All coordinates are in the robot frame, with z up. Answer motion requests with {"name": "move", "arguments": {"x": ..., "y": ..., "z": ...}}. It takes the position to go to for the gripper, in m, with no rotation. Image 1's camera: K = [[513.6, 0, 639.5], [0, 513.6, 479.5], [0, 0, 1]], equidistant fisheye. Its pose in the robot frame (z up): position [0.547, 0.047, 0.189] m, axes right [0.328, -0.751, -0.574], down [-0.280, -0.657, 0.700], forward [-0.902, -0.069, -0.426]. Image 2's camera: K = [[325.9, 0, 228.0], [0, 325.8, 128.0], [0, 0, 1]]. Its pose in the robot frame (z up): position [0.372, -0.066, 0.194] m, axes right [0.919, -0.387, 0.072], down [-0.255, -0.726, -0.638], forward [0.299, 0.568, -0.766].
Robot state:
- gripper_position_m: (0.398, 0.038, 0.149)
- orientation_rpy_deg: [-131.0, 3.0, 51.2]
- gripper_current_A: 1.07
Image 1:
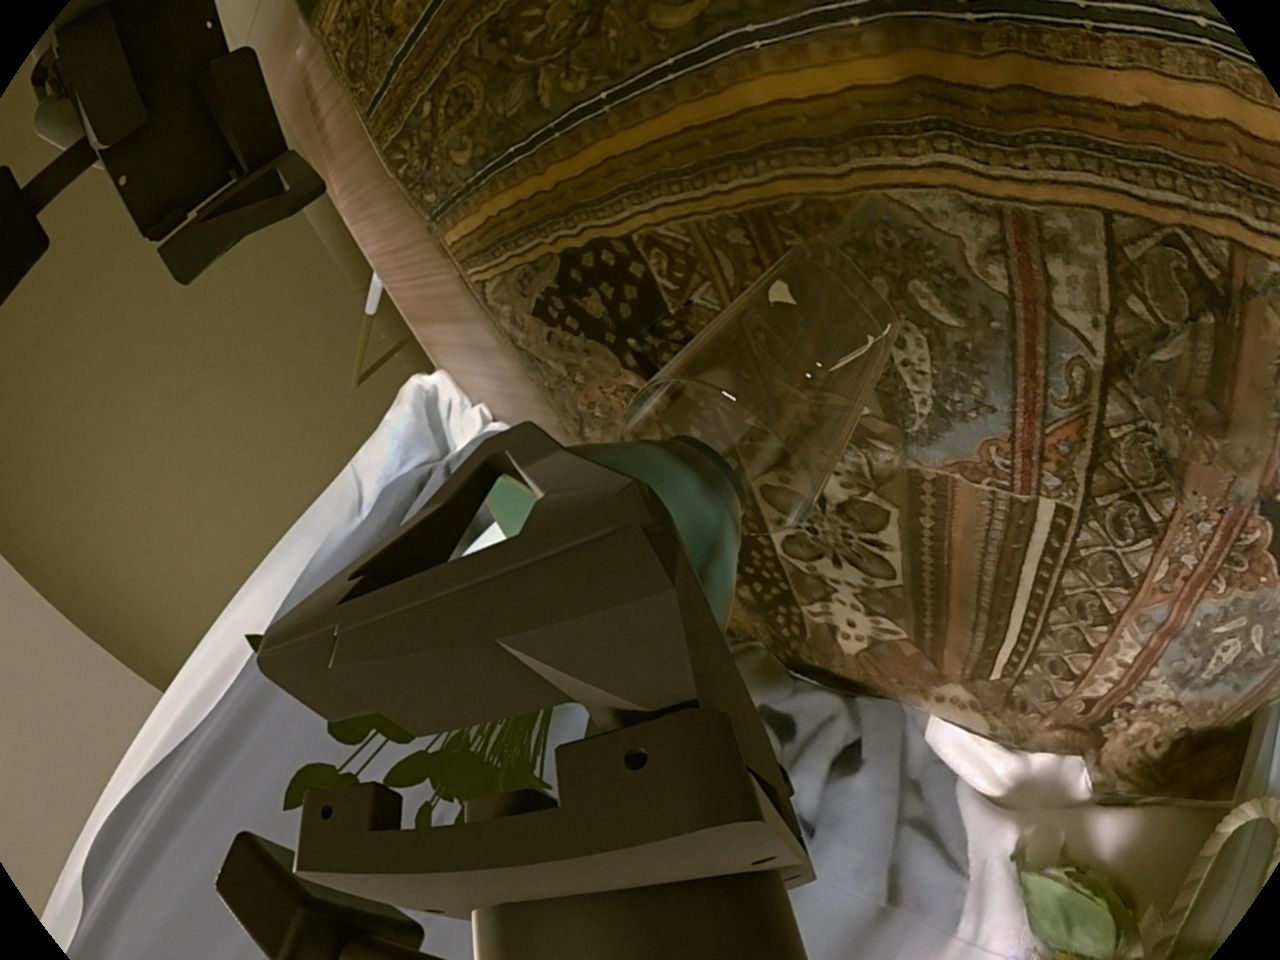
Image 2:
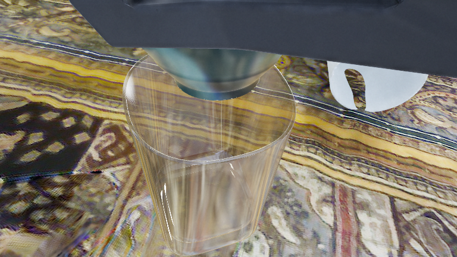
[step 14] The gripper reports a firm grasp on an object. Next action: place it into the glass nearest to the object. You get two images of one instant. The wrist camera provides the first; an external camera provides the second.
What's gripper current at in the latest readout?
1.07 A
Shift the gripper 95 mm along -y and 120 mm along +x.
{"name": "move", "arguments": {"x": 0.518, "y": -0.057, "z": 0.149}}
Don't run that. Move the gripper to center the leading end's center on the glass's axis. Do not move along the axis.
{"name": "move", "arguments": {"x": 0.395, "y": 0.038, "z": 0.149}}
